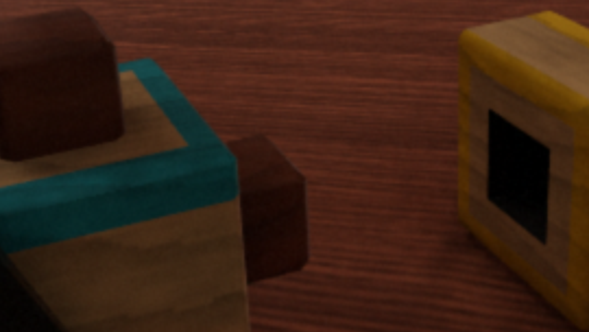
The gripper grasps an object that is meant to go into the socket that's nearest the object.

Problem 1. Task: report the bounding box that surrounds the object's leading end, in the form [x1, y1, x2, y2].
[268, 127, 316, 273]
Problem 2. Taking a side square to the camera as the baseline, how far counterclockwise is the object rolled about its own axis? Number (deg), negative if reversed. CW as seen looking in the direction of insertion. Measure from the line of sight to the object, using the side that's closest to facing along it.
-30
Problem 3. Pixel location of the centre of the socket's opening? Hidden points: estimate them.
(516, 175)
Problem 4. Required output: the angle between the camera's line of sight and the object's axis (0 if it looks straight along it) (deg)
72
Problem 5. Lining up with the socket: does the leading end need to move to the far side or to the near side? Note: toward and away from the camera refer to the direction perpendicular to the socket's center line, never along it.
Far side
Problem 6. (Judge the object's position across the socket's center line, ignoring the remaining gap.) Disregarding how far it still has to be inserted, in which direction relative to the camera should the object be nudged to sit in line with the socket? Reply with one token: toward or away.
away
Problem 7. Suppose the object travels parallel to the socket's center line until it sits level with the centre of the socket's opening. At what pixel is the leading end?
(518, 142)
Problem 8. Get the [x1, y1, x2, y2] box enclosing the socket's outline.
[486, 107, 550, 247]
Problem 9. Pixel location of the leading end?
(291, 198)
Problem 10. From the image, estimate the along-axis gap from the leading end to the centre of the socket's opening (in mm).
31.9
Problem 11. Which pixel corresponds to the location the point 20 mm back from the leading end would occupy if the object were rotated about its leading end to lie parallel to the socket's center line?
(132, 237)
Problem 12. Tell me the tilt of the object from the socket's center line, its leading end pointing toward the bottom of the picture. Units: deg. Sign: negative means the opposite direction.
0
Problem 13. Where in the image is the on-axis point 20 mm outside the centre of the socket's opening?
(379, 210)
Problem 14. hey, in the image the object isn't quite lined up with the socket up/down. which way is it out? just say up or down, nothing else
up
